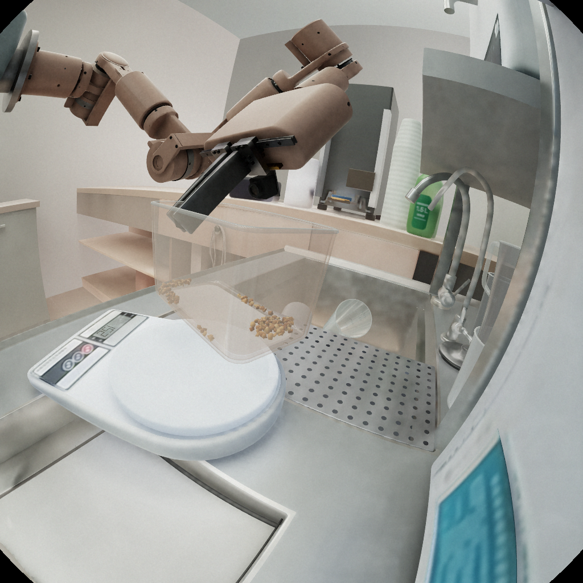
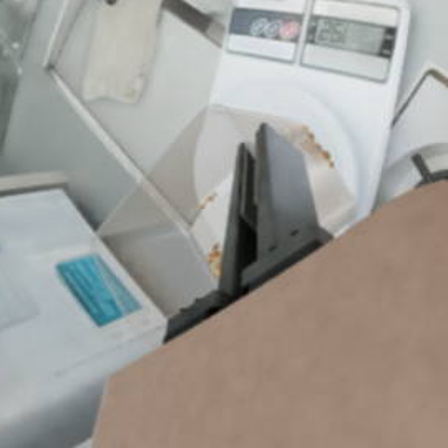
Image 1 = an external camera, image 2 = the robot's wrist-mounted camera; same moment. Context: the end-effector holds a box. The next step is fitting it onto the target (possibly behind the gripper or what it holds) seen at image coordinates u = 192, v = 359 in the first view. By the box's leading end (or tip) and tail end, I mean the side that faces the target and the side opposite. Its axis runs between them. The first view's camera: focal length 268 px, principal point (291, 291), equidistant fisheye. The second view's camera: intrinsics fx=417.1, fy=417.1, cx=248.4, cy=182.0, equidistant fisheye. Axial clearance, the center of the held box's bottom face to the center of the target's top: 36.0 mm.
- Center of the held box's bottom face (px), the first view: (221, 312)
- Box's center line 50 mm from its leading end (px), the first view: (226, 251)
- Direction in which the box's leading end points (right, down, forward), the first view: [-0.16, 0.92, 0.35]
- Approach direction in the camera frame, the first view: [-0.15, 0.92, 0.36]
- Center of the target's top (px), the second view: (264, 177)
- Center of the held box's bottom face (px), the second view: (259, 217)
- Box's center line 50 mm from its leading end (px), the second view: (211, 234)
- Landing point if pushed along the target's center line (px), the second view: (285, 208)
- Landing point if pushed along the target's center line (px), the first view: (220, 349)

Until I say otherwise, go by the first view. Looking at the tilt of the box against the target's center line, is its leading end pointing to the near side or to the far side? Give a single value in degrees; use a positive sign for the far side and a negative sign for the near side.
-0.4

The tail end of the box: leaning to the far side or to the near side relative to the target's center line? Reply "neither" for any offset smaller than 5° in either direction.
neither

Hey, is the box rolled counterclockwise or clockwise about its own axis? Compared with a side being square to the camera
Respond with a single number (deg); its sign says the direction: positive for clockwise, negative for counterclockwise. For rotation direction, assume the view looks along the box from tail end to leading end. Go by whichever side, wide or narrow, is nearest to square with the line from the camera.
-35.4

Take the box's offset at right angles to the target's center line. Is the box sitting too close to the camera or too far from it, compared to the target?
Too far

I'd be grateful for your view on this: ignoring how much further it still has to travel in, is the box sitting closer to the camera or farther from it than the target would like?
farther

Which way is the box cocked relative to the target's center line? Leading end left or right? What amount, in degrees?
Left, 0.8°

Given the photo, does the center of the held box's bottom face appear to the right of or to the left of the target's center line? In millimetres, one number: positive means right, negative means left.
+24
